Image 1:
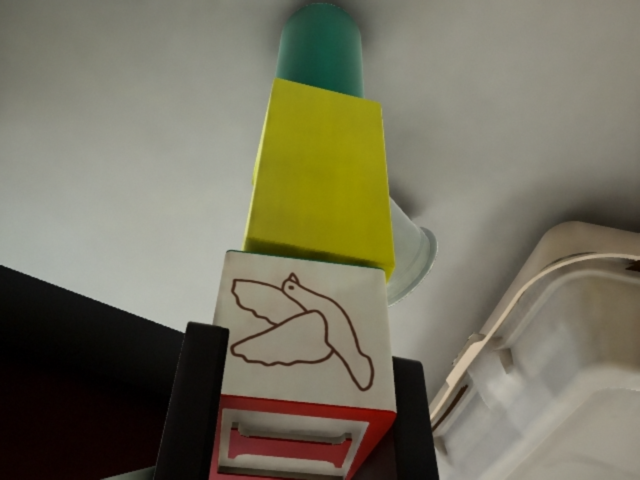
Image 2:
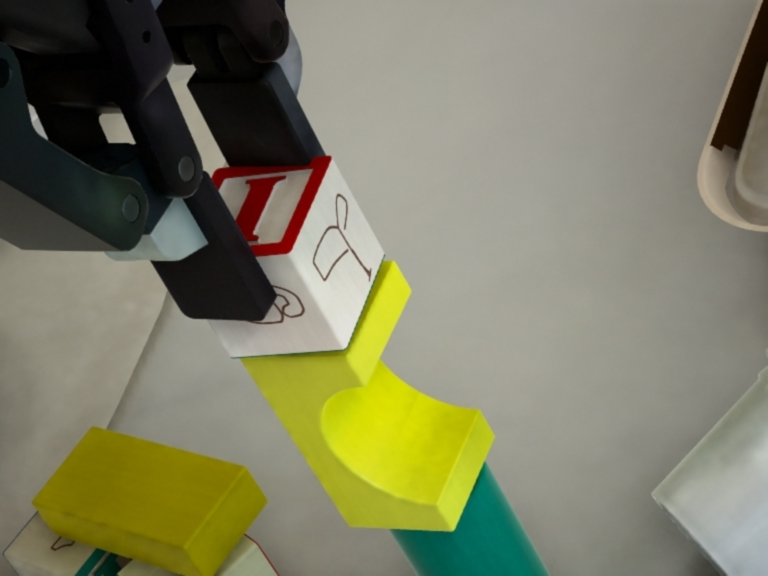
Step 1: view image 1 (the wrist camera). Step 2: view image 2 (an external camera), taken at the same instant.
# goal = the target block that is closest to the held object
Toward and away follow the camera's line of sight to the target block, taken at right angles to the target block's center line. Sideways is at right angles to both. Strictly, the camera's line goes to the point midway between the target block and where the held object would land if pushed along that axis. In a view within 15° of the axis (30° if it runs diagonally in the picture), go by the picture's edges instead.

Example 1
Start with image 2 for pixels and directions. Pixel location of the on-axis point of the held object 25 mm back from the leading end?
[260, 225]

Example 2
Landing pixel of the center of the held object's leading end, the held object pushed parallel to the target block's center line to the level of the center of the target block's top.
[312, 313]

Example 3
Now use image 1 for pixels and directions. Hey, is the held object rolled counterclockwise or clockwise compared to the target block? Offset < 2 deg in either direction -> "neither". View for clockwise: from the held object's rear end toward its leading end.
counterclockwise

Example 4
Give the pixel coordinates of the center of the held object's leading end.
[296, 309]

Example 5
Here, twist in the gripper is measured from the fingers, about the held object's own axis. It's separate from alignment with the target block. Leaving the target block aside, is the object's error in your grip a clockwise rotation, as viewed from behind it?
No

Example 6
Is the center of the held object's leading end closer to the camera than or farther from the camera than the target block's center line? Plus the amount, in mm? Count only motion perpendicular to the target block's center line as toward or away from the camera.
0 mm

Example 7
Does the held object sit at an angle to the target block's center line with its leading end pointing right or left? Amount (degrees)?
0 deg

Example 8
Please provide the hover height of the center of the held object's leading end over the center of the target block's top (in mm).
2 mm

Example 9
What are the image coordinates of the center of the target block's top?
[305, 301]

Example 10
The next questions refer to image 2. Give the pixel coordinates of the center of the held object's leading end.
[308, 305]

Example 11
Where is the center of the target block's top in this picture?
[316, 307]

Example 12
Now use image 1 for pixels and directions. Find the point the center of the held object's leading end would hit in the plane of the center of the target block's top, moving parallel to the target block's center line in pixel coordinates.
[297, 299]

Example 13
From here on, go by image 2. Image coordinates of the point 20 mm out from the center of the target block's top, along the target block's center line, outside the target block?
[278, 244]

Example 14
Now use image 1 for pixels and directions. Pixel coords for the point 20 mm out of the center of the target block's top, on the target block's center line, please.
[301, 386]

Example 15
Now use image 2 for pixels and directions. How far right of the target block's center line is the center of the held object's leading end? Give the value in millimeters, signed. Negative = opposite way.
-1

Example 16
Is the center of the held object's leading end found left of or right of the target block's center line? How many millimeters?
left, 1 mm
